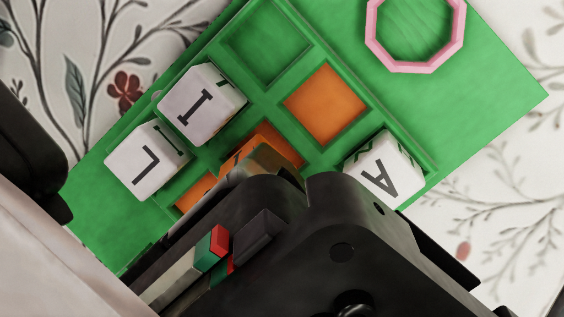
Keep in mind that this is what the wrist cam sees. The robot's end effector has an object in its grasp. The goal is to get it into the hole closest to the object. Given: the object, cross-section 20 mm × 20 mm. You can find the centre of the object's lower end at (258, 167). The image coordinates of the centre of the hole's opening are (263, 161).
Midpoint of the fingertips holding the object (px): (253, 178)
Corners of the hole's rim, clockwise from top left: (219, 158), (264, 116), (309, 164), (262, 204)
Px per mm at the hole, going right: 2.7
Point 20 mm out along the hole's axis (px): (252, 176)
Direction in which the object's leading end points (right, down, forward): [0.01, -0.46, 0.89]
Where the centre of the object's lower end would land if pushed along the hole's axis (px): (261, 164)
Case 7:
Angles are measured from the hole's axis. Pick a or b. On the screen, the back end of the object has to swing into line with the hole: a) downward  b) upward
b
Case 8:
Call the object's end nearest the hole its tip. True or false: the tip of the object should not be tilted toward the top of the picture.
True
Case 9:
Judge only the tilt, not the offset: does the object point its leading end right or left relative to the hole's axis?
Left
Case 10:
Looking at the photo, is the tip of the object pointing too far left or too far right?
It's pointing too far left.
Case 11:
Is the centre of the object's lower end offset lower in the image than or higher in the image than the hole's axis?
Lower
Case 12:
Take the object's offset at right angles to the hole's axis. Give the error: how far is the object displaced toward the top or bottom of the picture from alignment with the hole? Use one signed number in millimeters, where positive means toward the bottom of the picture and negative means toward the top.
+1 mm
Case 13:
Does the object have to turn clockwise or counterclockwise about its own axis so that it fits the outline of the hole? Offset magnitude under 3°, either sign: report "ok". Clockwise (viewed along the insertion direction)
ok
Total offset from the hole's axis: 2 mm
